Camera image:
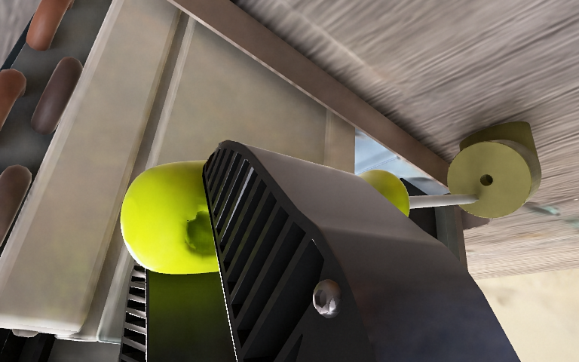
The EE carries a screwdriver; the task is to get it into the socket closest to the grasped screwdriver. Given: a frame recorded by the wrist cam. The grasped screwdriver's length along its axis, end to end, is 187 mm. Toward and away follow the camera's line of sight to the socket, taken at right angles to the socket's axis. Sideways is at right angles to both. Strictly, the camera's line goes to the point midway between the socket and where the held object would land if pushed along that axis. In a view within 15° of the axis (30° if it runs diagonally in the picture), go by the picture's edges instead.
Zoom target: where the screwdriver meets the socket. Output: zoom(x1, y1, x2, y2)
zoom(410, 150, 510, 250)
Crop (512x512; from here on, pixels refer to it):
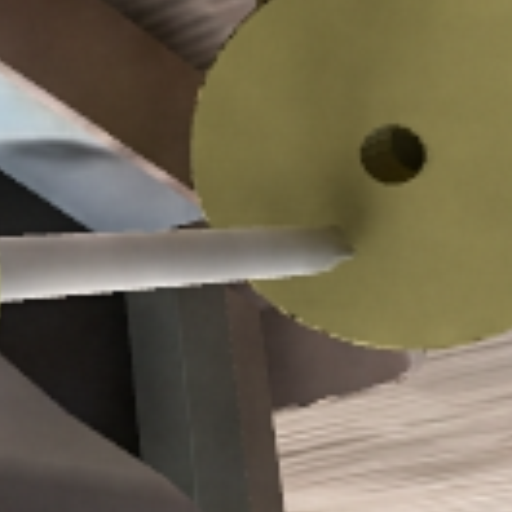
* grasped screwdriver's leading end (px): x=347, y=247
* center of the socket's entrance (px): x=392, y=154
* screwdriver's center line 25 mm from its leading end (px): x=255, y=253
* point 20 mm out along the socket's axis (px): x=336, y=177
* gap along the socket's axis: 0.7 mm
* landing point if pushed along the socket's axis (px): x=349, y=246
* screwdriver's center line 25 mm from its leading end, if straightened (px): x=272, y=284

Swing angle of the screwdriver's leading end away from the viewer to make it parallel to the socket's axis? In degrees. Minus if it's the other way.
0

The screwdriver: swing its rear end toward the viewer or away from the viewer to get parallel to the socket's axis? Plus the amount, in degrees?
0 deg

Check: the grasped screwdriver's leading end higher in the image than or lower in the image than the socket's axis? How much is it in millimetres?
6.7 mm lower

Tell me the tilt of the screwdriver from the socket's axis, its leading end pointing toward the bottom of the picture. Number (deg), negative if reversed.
8

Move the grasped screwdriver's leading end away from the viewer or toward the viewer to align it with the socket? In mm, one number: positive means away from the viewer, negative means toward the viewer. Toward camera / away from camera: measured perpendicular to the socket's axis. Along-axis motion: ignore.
-8.3

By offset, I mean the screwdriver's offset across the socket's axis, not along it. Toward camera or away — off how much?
8.3 mm away from the camera.
